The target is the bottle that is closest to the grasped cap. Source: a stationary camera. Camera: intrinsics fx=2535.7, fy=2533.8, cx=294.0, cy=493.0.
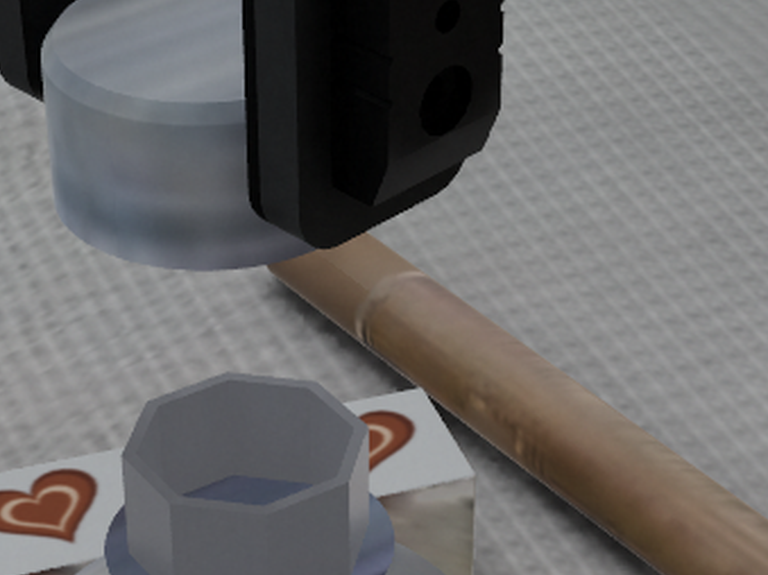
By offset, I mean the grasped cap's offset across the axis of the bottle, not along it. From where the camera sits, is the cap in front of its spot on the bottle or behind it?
in front
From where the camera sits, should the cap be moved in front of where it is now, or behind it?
behind
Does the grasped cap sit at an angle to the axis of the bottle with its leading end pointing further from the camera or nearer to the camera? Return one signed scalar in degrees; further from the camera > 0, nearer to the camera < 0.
-1
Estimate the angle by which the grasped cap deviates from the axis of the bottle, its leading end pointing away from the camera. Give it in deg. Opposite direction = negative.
-1
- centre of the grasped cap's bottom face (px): (215, 186)
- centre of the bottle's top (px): (245, 440)
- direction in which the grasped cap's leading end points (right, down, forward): [0.02, 0.81, 0.59]
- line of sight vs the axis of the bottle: 54°
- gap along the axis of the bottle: 31.3 mm
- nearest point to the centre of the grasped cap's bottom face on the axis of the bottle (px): (235, 179)
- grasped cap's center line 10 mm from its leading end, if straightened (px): (211, 94)
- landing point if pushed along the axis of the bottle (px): (227, 448)
